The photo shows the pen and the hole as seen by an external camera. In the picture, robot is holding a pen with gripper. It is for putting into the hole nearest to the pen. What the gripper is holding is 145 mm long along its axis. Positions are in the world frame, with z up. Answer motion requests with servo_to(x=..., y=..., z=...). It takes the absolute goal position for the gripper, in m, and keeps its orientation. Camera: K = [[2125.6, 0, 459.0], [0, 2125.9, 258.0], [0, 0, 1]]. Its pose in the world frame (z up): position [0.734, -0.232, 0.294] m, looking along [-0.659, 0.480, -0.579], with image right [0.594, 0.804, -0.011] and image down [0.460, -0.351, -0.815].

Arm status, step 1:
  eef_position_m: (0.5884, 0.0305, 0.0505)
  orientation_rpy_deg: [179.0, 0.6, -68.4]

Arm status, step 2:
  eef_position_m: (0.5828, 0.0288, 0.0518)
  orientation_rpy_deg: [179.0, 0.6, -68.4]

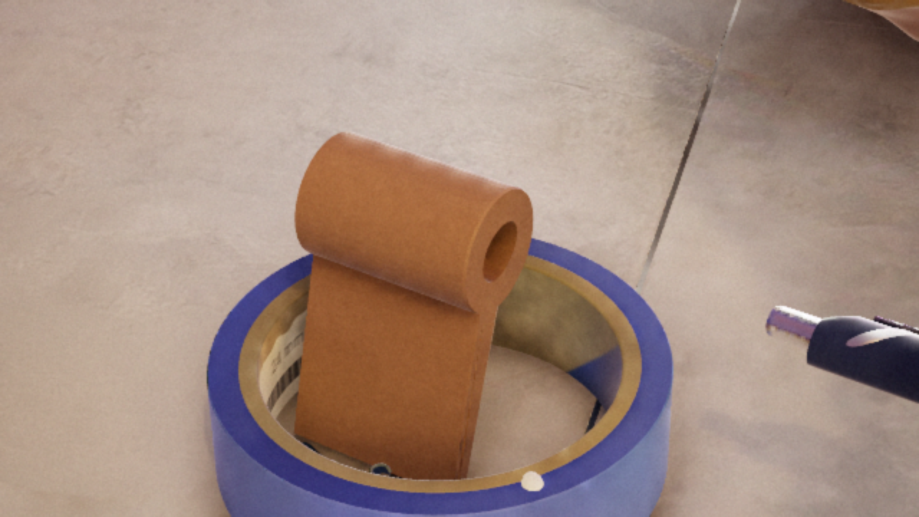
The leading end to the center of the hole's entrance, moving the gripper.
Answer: servo_to(x=0.5328, y=0.0038, z=0.0499)

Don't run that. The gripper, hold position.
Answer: servo_to(x=0.5828, y=0.0288, z=0.0518)

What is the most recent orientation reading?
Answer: [179.0, 0.6, -68.4]

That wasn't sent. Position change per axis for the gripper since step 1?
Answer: (-0.0056, -0.0017, 0.0013)
